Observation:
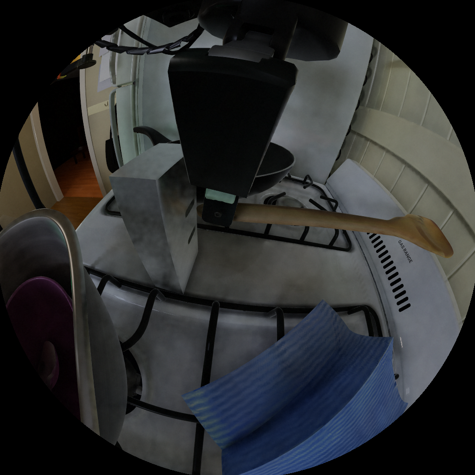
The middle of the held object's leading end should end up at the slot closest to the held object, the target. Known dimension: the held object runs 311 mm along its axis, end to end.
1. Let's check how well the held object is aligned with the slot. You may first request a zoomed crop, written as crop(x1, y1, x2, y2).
crop(150, 160, 290, 300)
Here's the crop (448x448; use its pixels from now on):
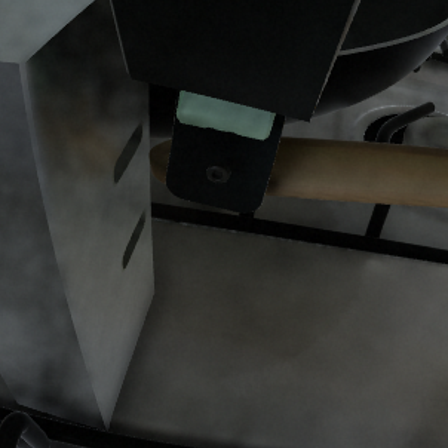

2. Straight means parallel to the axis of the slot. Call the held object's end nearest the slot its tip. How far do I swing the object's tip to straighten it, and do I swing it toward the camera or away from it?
7°, toward the camera

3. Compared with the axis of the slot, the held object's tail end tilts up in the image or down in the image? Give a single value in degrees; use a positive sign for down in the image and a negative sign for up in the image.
-8
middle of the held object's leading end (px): (151, 159)
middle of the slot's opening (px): (128, 152)
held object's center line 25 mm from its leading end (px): (246, 162)
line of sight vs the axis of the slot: 73°
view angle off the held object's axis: 69°
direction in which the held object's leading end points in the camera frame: [-0.99, -0.07, 0.12]
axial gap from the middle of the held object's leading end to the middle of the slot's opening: 6.1 mm
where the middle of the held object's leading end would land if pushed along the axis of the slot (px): (130, 155)
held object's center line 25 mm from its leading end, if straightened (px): (246, 177)
